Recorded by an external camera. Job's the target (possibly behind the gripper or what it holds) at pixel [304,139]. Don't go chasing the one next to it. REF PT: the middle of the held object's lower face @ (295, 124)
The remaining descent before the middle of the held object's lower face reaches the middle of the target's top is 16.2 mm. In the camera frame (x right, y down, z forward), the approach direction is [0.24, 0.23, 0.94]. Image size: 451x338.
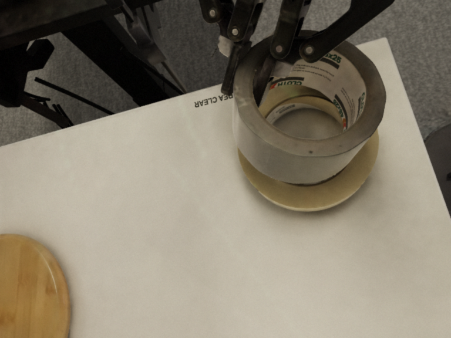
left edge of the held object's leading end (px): (232, 124)
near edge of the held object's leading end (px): (302, 184)
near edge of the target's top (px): (310, 208)
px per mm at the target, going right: 1.2
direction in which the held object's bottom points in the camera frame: [0.02, 0.37, 0.93]
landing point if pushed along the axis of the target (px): (296, 131)
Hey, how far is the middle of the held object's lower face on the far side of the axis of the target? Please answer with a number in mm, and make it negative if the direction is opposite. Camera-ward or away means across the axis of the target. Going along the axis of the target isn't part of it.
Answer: +7.8
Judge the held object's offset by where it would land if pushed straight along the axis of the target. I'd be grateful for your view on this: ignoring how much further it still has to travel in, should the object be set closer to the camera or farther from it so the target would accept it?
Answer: closer
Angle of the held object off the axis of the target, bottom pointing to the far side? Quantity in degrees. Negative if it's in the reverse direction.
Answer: -8
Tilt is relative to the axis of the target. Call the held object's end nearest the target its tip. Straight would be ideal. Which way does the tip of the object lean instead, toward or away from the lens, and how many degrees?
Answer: Toward the lens, 8°
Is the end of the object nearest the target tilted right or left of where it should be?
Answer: left
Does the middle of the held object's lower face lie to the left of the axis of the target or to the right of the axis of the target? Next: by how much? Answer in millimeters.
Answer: left, 6.0 mm
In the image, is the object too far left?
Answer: Yes
